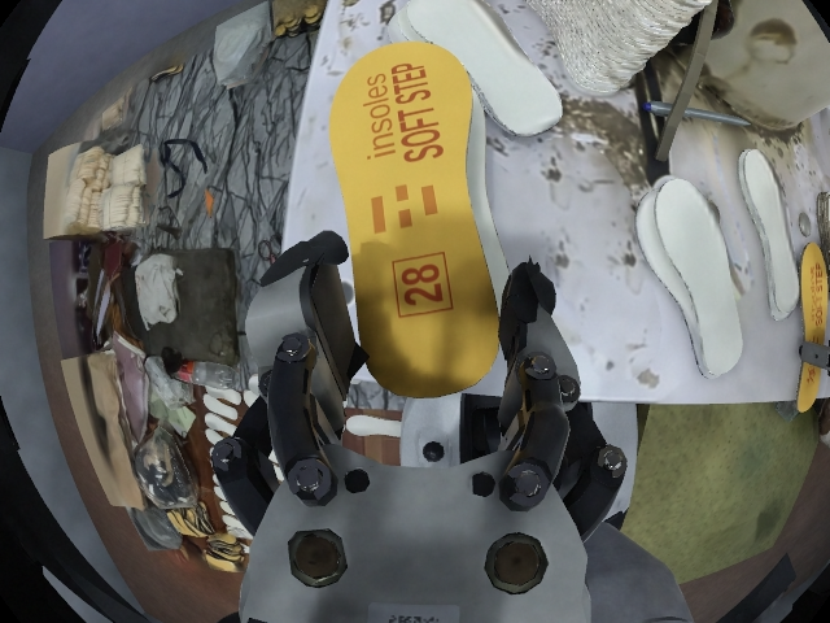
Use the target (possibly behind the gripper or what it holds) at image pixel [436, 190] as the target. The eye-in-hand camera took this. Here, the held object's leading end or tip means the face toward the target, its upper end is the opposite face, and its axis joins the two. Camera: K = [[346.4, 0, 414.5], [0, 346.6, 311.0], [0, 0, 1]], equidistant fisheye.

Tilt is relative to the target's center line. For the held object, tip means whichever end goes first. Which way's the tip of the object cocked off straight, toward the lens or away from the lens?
Toward
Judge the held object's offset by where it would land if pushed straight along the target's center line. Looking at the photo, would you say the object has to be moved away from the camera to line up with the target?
Yes
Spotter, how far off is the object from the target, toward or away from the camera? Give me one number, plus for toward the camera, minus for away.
+2.6 mm
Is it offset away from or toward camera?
Toward
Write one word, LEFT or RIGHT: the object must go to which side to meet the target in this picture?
RIGHT
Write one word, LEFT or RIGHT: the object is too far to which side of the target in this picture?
LEFT
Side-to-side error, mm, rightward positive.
-14.5 mm
